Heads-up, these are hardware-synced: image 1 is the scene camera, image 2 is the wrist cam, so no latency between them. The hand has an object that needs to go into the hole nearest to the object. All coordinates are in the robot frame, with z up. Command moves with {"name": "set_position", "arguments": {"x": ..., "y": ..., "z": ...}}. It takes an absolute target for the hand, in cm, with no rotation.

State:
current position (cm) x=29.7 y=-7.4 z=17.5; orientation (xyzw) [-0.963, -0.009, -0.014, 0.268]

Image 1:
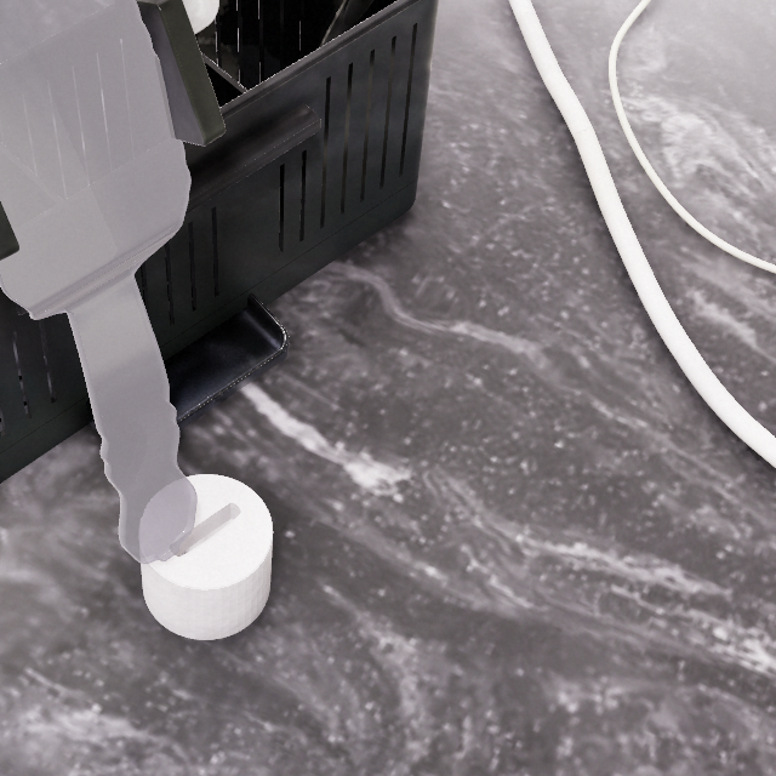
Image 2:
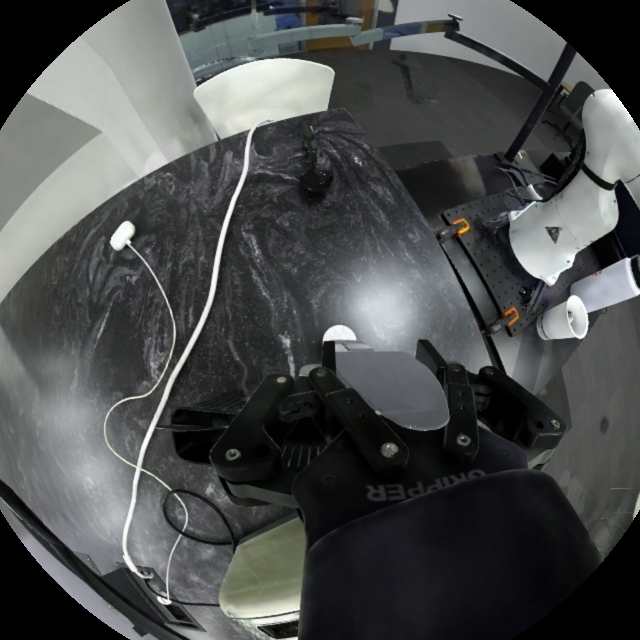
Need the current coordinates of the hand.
x=29.7 y=-7.4 z=17.5
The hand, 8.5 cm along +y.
{"name": "set_position", "arguments": {"x": 29.7, "y": 1.1, "z": 17.5}}
